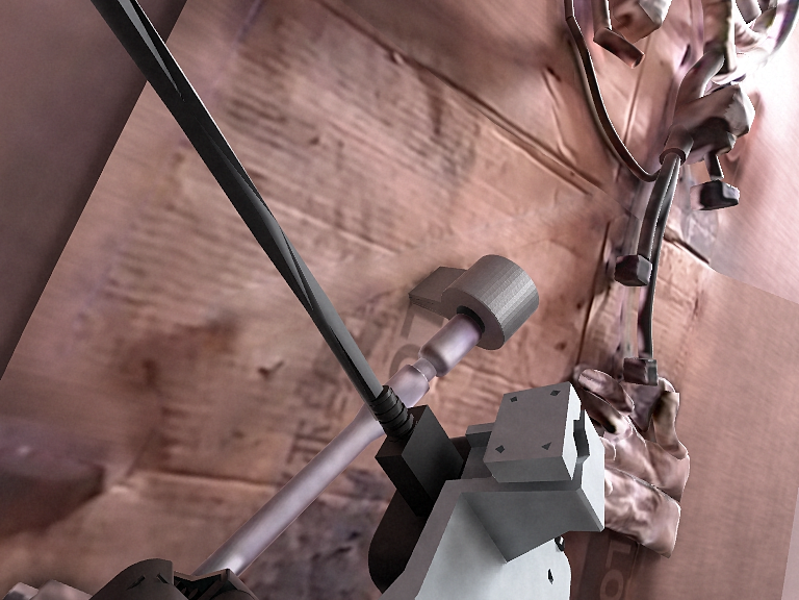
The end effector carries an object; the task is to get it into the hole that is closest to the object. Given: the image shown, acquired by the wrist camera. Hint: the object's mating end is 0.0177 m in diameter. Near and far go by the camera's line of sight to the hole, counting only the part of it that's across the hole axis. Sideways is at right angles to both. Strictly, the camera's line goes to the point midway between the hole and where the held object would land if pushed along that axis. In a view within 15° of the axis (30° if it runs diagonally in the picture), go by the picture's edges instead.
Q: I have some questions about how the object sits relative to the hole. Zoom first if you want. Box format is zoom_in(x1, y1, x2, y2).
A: zoom_in(380, 240, 520, 380)
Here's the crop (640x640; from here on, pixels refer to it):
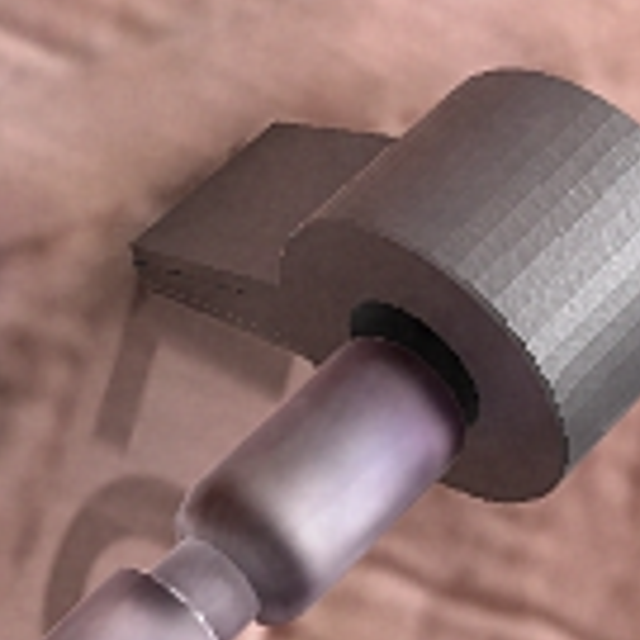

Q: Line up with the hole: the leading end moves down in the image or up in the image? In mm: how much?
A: Up, 1.8 mm

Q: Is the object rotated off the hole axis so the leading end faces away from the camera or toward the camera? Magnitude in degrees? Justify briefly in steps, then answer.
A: Leading end at (405, 396)
30 mm back along its center line: (229, 566)
If it were straight, that would be at (225, 572)
The difference has a component of 6.5 px toward the camera
At about 3.12 px/mm, that's 6.5 / 3.12 = 2.1 mm
Its tail end leans asin(2.1 / 30) = 4° that way, so its leading end points away from the camera
Answer: Away, 4 degrees

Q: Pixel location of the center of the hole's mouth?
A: (412, 366)

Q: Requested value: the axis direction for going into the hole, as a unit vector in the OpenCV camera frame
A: [0.71, -0.60, 0.38]

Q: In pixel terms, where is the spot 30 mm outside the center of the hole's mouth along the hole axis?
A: (235, 539)

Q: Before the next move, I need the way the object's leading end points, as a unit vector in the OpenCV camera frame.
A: [0.70, -0.57, 0.44]

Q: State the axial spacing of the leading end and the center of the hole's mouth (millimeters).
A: 3.5 mm

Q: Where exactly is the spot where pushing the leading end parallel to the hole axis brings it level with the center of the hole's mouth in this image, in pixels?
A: (425, 377)

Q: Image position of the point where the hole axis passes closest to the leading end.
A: (393, 385)

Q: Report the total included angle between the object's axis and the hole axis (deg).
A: 4 degrees
